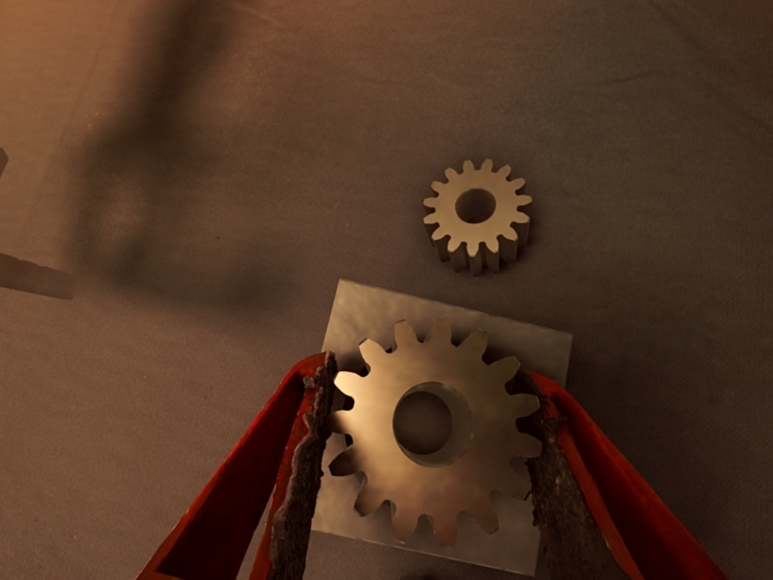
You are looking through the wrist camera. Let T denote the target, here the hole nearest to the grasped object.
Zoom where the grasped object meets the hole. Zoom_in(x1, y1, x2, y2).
zoom_in(200, 270, 510, 580)
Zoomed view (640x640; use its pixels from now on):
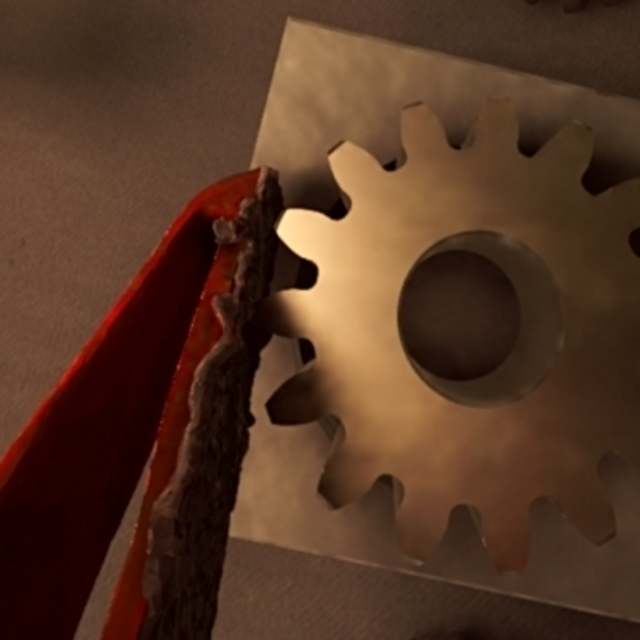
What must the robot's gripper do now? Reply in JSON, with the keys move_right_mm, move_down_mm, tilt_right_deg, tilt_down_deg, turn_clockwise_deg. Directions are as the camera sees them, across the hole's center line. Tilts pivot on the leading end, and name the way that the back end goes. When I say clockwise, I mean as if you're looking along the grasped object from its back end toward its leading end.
{"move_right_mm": 1.3, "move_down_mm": 1.4, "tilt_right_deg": 4, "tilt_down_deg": 10, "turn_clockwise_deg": 0}
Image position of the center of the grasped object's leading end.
(458, 314)
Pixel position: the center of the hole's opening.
(463, 319)
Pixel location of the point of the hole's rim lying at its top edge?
(461, 143)
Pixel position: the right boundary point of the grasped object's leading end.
(633, 311)
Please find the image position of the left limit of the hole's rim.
(288, 322)
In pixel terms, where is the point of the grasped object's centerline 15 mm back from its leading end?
(470, 315)
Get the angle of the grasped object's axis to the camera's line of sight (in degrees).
5°
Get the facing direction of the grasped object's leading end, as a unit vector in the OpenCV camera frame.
[-0.01, 0.30, 0.96]
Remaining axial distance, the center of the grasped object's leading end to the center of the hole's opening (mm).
Can't tell exactly when looking along the axis: roughly 0 to 6 mm. A side view would help.
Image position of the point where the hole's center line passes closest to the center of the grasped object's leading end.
(469, 326)
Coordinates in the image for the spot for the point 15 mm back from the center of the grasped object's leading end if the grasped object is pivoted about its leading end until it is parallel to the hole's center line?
(481, 340)
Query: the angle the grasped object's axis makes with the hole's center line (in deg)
10°
